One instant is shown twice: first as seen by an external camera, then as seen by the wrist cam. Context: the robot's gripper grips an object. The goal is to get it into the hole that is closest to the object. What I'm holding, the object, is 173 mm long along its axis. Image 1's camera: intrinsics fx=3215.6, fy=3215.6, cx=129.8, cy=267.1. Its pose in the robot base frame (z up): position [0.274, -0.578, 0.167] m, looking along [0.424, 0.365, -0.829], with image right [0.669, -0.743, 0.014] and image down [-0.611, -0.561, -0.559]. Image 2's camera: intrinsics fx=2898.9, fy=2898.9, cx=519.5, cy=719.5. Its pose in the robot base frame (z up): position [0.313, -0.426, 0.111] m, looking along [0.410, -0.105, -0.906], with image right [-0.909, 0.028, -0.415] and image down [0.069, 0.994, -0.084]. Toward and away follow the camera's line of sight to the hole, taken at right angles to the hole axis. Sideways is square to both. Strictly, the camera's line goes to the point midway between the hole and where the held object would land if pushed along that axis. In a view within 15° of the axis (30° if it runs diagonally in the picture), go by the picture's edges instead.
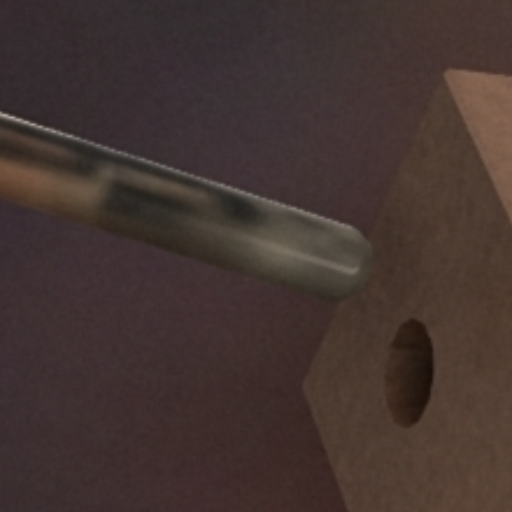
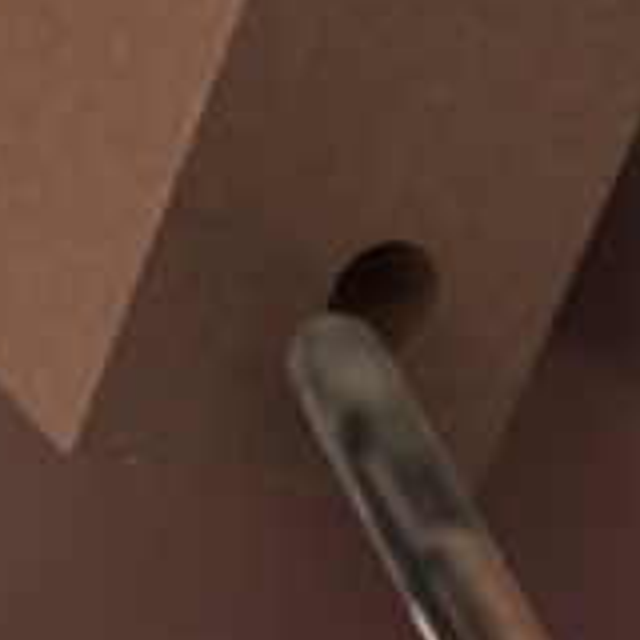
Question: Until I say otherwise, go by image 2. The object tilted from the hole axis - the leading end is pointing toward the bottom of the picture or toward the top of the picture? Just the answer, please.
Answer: up
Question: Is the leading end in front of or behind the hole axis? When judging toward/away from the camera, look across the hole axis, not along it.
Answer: in front
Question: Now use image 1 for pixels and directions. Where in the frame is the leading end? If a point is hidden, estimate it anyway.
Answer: [361, 271]
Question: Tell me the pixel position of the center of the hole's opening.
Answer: [409, 373]
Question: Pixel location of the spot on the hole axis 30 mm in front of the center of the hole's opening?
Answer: [128, 348]
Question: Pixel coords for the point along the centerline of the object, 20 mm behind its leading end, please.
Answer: [170, 210]
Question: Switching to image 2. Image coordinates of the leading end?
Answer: [323, 339]
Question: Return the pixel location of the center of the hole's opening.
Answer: [382, 300]
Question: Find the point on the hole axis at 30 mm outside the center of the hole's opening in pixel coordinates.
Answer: [576, 468]
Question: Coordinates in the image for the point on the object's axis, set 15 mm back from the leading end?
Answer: [388, 457]
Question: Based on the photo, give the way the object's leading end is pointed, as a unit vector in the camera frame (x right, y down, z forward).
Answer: [-0.37, -0.69, 0.62]
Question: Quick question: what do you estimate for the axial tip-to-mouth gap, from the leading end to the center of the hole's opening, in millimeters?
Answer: 9.3
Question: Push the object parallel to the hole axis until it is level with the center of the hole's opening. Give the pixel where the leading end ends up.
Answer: [268, 288]
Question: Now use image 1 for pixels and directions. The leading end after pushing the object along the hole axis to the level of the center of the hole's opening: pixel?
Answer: [447, 279]
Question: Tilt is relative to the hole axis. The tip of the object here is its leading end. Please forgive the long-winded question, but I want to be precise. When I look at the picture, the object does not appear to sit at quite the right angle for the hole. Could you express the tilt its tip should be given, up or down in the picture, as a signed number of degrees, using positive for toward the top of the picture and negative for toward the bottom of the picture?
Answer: +11.5°
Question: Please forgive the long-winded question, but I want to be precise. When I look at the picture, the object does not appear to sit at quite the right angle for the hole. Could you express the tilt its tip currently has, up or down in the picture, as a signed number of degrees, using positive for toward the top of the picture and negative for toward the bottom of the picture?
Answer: -11.5°
